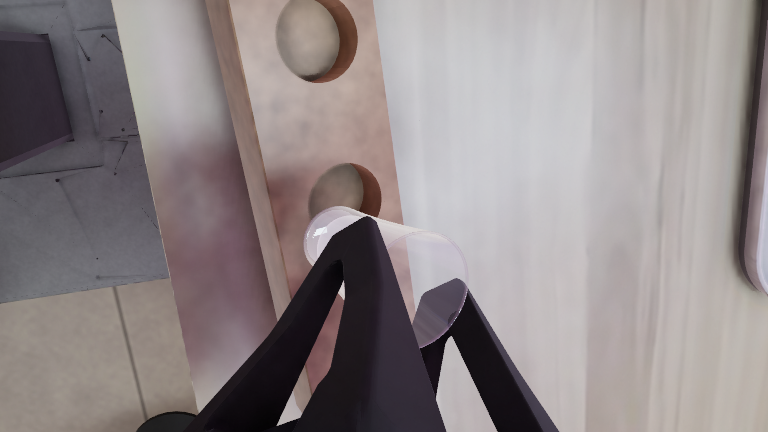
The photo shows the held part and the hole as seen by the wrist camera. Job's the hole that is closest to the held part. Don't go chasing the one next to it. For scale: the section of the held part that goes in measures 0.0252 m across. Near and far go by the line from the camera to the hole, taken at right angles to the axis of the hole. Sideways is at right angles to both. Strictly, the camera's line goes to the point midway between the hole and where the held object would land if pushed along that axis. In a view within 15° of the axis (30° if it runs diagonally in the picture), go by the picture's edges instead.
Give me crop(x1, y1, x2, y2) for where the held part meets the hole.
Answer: crop(200, 130, 460, 390)
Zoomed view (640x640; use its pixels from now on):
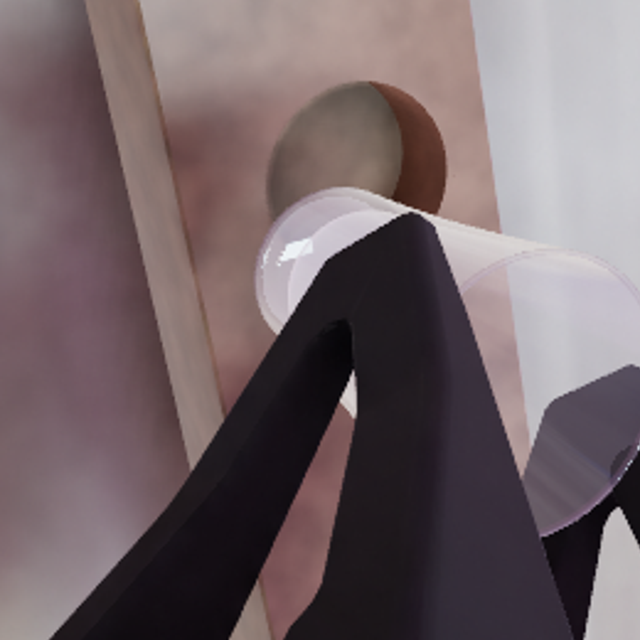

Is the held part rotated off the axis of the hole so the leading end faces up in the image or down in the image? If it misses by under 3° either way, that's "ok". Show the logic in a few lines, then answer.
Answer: Leading end at (331, 268)
50 mm back along its center line: (514, 388)
If it were straight, that would be at (513, 382)
The difference has a component of 5.0 px down in the image
At about 9.14 px/mm, that's 5.0 / 9.14 = 0.5 mm
Its rear end leans asin(0.5 / 50) = 1° that way, so its leading end points up in the image
So: ok

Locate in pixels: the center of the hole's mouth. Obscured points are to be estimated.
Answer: (359, 179)

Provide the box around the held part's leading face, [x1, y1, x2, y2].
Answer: [250, 185, 407, 348]

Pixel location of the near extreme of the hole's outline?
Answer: (279, 134)

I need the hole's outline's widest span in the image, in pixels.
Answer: 198

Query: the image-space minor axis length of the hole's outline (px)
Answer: 175

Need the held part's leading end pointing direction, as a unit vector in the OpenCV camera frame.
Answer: [-0.48, -0.23, 0.85]

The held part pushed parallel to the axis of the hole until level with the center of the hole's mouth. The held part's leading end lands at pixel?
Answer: (318, 259)
